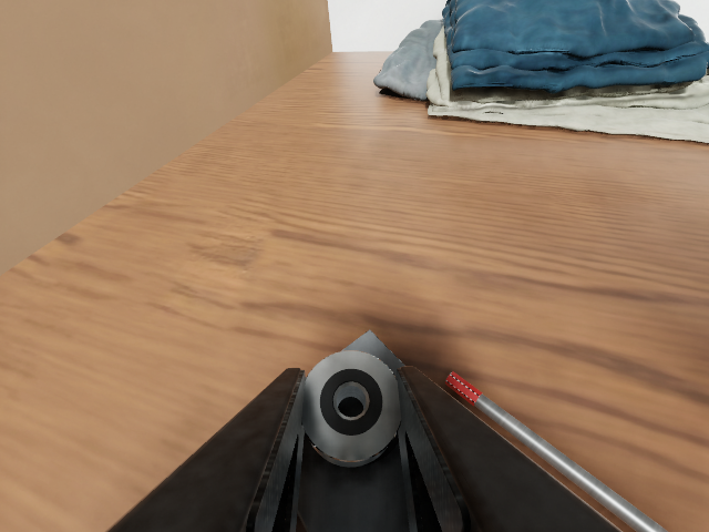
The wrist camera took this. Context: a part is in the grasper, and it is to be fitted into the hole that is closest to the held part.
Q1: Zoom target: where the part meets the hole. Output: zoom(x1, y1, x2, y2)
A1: zoom(270, 330, 470, 530)
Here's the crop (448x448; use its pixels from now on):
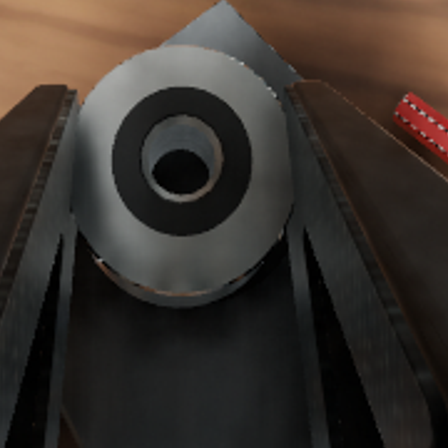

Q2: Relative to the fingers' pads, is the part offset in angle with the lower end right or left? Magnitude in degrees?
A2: 0°

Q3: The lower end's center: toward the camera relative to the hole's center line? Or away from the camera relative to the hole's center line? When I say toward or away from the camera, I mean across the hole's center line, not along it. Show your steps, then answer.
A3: Lower end at (180, 182), hole at (200, 182)
Gap along the axis ≈ 6.5 mm
Pushed straight in, it lands at (183, 197)
Its miss has a component of 10.0 px toward the camera
Scale that way ≈ 6.97 px/mm
Offset = 10.0 / 6.97 = 1.4 mm
Answer: toward

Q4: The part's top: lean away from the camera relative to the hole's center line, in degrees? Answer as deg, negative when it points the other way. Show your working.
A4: Lower end at (180, 182)
10 mm back along its center line: (181, 164)
If it were straight, that would be at (174, 157)
The difference has a component of 8.5 px toward the camera
At about 7.73 px/mm, that's 8.5 / 7.73 = 1.1 mm
Its top leans asin(1.1 / 10) = 6° that way, so its lower end points away from the camera
Answer: -6

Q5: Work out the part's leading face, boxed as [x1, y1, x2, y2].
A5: [75, 79, 284, 307]

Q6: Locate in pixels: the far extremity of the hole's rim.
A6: (179, 87)

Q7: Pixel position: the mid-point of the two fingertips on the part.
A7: (180, 122)

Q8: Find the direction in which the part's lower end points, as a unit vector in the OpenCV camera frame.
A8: [-0.03, 0.62, 0.78]

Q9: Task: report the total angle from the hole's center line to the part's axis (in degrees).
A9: 8°
